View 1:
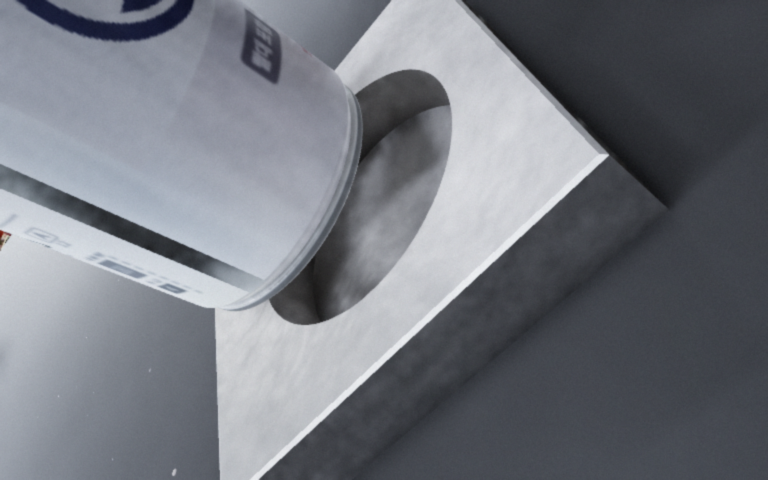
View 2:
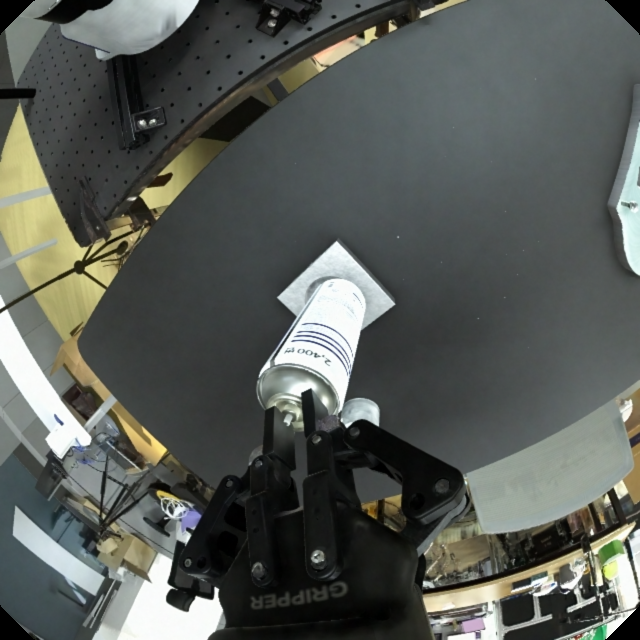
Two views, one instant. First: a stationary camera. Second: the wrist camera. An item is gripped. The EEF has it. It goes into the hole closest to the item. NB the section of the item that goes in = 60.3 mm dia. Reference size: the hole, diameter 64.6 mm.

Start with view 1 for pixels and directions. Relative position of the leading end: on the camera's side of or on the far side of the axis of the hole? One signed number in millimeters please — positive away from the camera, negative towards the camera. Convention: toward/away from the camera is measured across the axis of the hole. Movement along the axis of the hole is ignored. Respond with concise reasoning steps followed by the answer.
View 1: leading end at (276, 192), hole at (346, 191)
View 2: leading end at (339, 302), hole at (331, 301)
Let g be the gap along the axis, d the offset away from view 1's camera, and s the offset downward in view 1
s ≈ 8.2 mm
In view 1 it looks 13.9 mm out along the axis: 0.88 g + 0.47 d - 0.02 s = 13.9
In view 2 it looks 9.0 mm across the axis (right is positive): 1.0 d + 0.08 s = 9.0
Solving: g = 11.5 mm, d = 8.3 mm
Final answer: 8.3
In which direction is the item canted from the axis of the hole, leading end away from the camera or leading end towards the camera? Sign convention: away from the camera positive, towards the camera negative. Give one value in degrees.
4
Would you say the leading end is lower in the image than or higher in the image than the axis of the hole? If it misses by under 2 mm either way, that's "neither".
Lower
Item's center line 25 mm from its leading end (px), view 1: (179, 139)
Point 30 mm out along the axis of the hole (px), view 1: (234, 124)
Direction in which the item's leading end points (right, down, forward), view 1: [0.69, 0.39, 0.60]
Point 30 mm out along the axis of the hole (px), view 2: (327, 313)
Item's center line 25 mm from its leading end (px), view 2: (335, 311)
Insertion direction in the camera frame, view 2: [0.17, -0.46, 0.87]
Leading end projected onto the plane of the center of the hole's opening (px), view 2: (340, 298)
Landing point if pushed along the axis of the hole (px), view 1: (314, 213)
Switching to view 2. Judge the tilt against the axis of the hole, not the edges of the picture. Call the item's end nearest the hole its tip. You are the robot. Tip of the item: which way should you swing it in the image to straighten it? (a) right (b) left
b
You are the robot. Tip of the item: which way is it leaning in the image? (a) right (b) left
a
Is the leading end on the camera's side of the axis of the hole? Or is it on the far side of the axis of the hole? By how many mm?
7.3 mm to the camera's side
